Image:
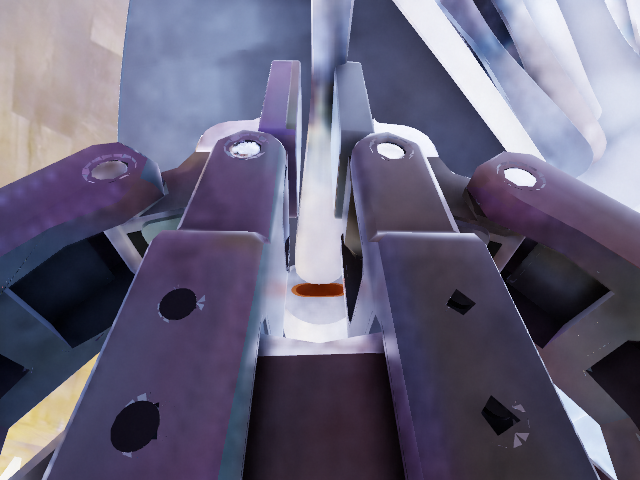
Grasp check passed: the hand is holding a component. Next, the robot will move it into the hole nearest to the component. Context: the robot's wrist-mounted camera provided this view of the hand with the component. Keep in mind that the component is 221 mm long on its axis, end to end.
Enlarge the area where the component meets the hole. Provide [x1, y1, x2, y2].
[190, 170, 390, 370]
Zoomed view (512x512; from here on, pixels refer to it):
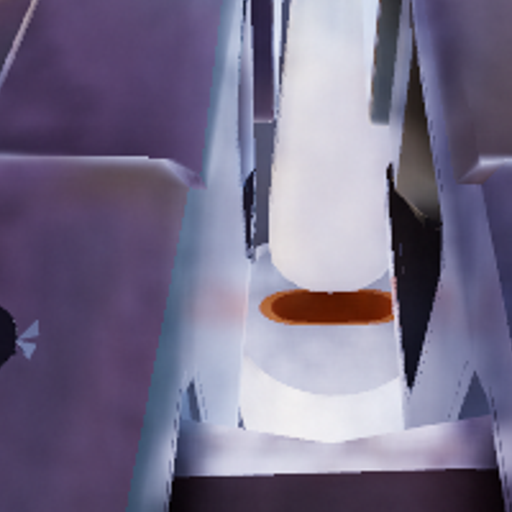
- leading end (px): (331, 288)
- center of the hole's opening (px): (333, 306)
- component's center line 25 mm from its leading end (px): (336, 187)
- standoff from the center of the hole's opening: 8 mm
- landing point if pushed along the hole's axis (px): (330, 315)
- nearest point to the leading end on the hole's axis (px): (334, 280)
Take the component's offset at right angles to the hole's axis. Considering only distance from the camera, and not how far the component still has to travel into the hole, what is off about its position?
It is too close to the camera
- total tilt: 0 degrees
